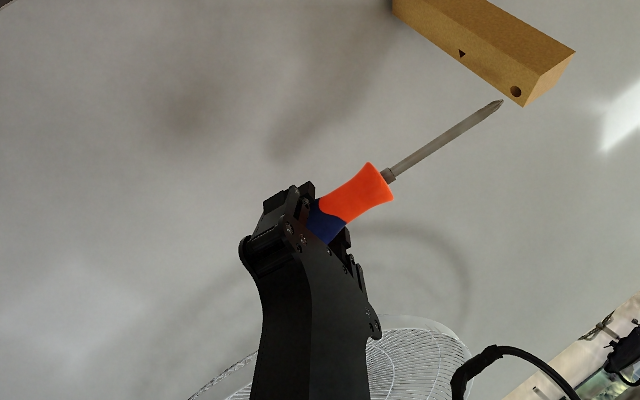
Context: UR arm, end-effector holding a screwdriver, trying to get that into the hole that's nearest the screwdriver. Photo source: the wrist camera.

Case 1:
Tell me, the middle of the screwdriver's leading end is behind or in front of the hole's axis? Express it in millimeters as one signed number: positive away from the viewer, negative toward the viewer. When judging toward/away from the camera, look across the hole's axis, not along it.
-0.6

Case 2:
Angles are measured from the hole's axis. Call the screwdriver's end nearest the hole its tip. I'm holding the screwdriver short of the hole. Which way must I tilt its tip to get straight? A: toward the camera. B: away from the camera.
B

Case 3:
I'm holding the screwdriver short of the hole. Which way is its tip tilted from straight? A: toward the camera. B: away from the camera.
A

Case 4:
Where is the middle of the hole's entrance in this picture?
(515, 91)

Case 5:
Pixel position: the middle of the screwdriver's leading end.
(503, 100)

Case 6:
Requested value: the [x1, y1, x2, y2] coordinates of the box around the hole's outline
[510, 85, 521, 97]

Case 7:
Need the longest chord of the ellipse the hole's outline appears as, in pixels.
13 px

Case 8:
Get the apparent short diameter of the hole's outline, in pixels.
10 px

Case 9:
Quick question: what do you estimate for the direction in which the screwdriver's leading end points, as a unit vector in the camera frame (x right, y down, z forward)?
[0.81, -0.55, -0.19]

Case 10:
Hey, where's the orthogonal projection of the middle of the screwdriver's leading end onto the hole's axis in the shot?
(502, 100)

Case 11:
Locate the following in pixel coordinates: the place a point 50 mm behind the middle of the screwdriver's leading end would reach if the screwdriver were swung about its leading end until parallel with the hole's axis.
(434, 147)

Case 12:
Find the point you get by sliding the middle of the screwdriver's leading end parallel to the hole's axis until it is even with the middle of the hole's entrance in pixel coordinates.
(516, 91)
